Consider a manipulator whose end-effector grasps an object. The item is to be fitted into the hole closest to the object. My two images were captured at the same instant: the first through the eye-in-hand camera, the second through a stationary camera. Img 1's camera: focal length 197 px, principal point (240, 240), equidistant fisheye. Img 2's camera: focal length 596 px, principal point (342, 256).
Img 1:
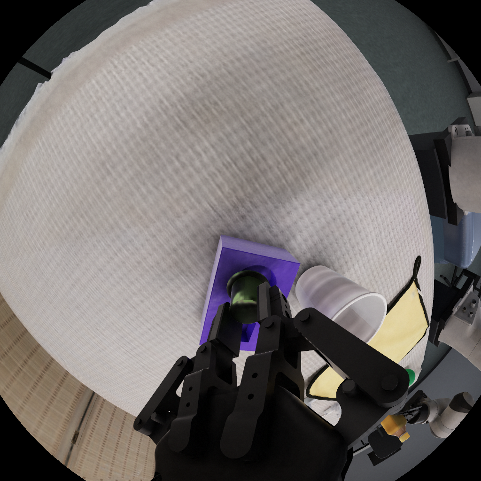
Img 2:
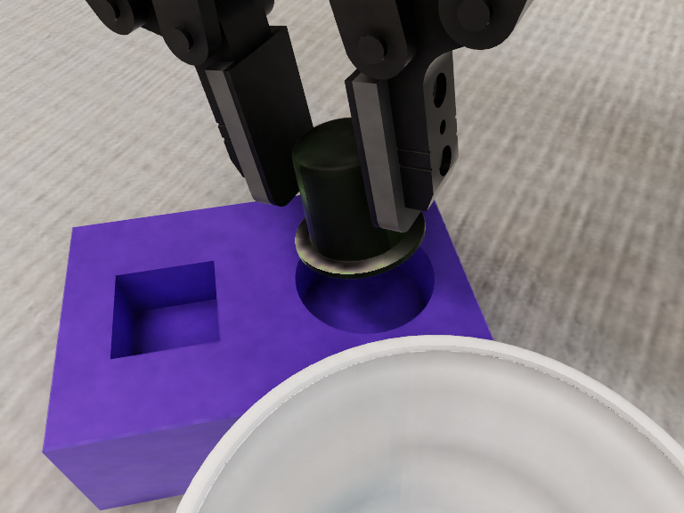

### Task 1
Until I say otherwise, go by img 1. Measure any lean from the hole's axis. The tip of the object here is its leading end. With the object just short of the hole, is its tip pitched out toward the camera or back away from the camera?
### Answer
Out toward the camera
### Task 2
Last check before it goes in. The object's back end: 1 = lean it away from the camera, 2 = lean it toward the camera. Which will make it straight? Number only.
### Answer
2
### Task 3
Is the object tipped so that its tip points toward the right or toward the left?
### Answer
Its tip points toward the right.
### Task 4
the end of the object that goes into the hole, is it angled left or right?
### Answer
right
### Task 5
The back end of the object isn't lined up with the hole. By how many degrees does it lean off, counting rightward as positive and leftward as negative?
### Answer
-13°
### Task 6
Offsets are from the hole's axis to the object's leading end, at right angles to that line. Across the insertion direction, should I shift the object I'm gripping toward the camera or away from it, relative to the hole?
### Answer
I should shift it away from the camera.
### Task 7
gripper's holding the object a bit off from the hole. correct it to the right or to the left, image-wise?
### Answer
to the right
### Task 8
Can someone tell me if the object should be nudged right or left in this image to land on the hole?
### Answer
It should be nudged right.
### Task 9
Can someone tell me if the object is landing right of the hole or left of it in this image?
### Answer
It's landing left of it.
